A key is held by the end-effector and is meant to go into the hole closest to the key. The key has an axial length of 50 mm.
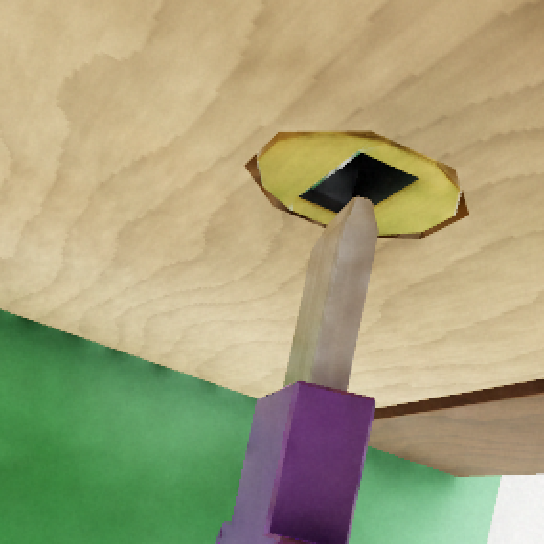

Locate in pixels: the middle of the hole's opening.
(354,188)
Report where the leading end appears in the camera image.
(349,211)
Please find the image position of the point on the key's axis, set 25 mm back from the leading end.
(286,521)
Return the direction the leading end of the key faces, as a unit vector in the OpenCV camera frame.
[0.21, -0.97, 0.09]
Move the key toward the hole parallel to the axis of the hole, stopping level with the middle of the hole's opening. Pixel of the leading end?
(367,142)
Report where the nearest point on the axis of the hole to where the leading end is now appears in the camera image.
(337,250)
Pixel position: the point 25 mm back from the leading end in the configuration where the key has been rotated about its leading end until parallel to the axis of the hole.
(267,516)
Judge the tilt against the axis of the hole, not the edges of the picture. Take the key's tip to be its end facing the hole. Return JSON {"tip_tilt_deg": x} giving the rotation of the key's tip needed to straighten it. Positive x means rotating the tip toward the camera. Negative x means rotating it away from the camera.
{"tip_tilt_deg": -4}
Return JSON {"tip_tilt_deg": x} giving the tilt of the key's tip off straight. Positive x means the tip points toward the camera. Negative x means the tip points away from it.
{"tip_tilt_deg": 4}
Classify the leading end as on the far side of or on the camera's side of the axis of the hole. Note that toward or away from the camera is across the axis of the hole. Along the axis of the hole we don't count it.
Camera's side
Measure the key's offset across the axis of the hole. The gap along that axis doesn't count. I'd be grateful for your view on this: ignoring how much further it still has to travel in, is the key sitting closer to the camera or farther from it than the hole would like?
closer
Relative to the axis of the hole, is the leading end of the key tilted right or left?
Left
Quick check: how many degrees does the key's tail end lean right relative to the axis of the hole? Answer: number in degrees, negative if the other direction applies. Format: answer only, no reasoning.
+3
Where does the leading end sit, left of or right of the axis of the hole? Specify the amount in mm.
Right, 0.1 mm
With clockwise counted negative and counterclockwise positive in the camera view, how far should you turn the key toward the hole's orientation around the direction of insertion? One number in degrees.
-12°
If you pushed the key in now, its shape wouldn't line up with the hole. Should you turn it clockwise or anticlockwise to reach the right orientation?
Turn it clockwise.
